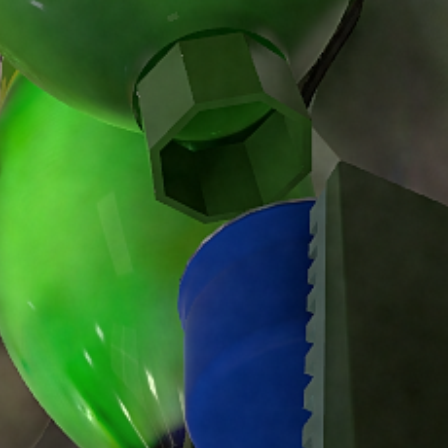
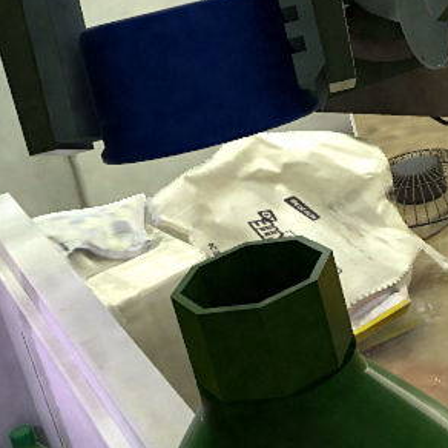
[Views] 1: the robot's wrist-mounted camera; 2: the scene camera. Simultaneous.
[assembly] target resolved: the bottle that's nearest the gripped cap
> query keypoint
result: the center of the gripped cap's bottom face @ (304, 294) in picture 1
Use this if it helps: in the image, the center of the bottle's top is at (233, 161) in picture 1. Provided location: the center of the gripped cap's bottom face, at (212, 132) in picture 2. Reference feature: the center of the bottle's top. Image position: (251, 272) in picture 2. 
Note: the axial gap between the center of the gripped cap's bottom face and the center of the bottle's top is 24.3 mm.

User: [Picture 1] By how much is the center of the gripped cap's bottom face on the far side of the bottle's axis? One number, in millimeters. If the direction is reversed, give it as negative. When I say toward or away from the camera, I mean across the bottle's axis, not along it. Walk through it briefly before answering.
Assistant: Picture 1: leading end at (304, 294), bottle at (233, 161)
Picture 2: leading end at (212, 132), bottle at (251, 272)
Let g be the gap along the axis, d the offset away from picture 1's camera, and s the offset to the right in picture 1
s ≈ 3.7 mm
In picture 1 it looks 18.4 mm out along the axis: 0.69 g + 0.72 d - 0.01 s = 18.4
In picture 2 it looks 20.5 mm out along the axis: 0.92 g - 0.21 d - 0.34 s = 20.5
Solving: g = 24.2 mm, d = 2.4 mm
So: 2.4
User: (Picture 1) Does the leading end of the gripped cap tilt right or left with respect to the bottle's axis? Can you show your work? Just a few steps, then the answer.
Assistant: Leading end at (304, 294)
10 mm back along its center line: (313, 359)
If it were straight, that would be at (326, 362)
The difference has a component of 12.4 px left
At about 8.63 px/mm, that's 12.4 / 8.63 = 1.4 mm
Its tail end leans asin(1.4 / 10) = 8° that way, so its leading end points right
So: right
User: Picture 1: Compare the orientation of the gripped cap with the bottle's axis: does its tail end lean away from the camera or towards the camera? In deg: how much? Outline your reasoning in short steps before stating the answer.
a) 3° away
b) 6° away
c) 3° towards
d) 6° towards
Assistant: If it were straight, the gripped cap would be seen about 53° from end-on
It's seen about 47° from end-on
Its tail end leans 53 - 47 = 6° towards the camera, so its leading end points away from the camera
So: d
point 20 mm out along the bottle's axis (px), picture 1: (264, 266)
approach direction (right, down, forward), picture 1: [-0.24, -0.55, 0.80]
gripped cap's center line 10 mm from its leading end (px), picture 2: (194, 64)
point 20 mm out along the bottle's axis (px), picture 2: (217, 151)
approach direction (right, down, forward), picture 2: [0.21, 0.93, 0.31]
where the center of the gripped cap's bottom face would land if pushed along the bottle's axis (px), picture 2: (255, 283)
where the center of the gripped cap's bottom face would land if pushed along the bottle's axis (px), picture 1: (261, 164)
